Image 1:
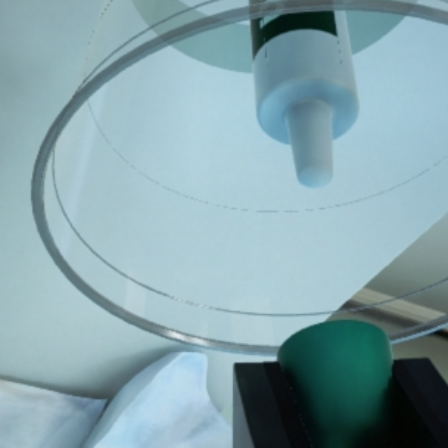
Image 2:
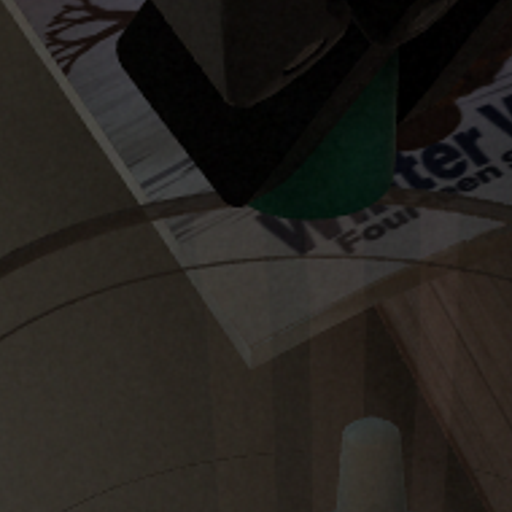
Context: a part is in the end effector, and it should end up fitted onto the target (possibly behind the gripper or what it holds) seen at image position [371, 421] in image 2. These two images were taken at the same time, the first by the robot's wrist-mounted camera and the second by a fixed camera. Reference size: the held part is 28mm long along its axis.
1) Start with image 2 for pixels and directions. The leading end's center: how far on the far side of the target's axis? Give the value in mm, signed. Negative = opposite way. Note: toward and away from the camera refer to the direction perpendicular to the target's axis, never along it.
5.1
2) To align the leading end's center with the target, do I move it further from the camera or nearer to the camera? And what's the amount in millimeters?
5.1 mm nearer
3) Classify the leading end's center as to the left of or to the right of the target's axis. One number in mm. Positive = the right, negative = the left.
-6.3
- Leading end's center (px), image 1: x=331, y=346
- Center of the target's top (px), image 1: x=316, y=183
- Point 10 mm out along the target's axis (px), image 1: x=322, y=232
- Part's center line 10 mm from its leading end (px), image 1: x=338, y=407
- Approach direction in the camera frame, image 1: [0.01, -0.71, 0.70]
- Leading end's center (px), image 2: x=311, y=182
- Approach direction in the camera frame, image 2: [0.04, 0.87, 0.49]
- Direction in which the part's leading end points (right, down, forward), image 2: [0.06, 0.88, 0.47]
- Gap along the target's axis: 25.6 mm
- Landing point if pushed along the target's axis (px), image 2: x=311, y=396
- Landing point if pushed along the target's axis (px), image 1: x=315, y=214
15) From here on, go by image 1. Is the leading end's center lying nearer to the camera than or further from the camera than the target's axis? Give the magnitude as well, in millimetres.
8.1 mm further
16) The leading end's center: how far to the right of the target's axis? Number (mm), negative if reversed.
-0.8
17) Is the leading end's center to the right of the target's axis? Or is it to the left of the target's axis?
Left
